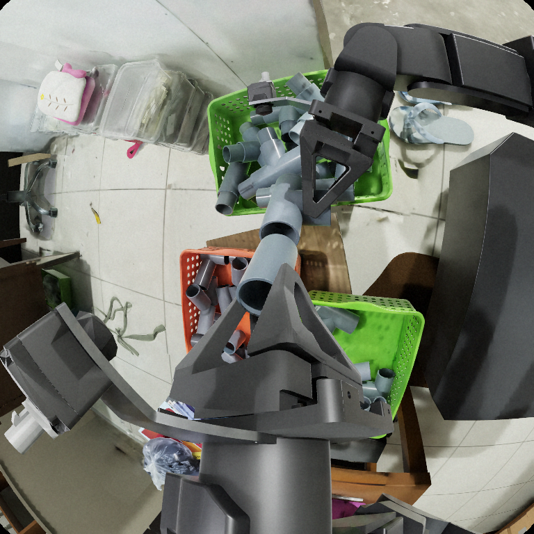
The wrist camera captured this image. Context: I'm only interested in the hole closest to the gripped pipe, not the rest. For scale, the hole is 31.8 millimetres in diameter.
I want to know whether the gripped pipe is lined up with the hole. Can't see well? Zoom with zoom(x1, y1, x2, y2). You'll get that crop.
zoom(160, 170, 360, 370)
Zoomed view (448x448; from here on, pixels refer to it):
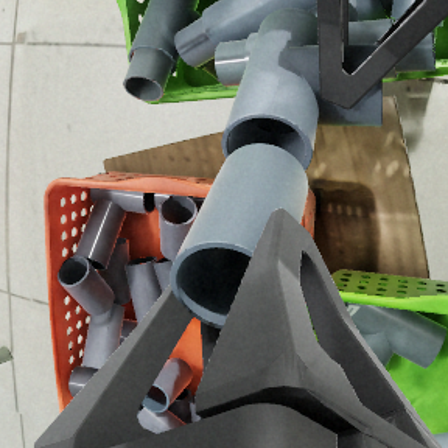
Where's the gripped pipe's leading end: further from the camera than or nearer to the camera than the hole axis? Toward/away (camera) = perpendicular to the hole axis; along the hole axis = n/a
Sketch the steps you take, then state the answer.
Leading end at (263,183), hole at (266,150)
Gap along the axis ≈ 37.3 mm
Pushed straight in, it lands at (278,118)
Its miss has a component of 34.0 px nearer to the camera
Scale that way ≈ 1.92 px/mm
Offset = 34.0 / 1.92 = 17.7 mm
So: Nearer
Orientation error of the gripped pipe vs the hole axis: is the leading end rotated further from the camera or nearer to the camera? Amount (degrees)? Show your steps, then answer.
Leading end at (263,183)
50 mm back along its center line: (230,274)
If it were straight, that would be at (235,304)
The difference has a component of 23.6 px nearer to the camera
At about 2.03 px/mm, that's 23.6 / 2.03 = 11.6 mm
Its rear end leans asin(11.6 / 50) = 13° that way, so its leading end points further from the camera
So: Further, 13°
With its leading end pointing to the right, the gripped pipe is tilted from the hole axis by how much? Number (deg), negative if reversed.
4
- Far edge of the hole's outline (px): (259,178)
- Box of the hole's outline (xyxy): [226, 118, 306, 179]
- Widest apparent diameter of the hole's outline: 80 px
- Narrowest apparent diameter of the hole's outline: 60 px
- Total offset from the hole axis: 17.8 mm
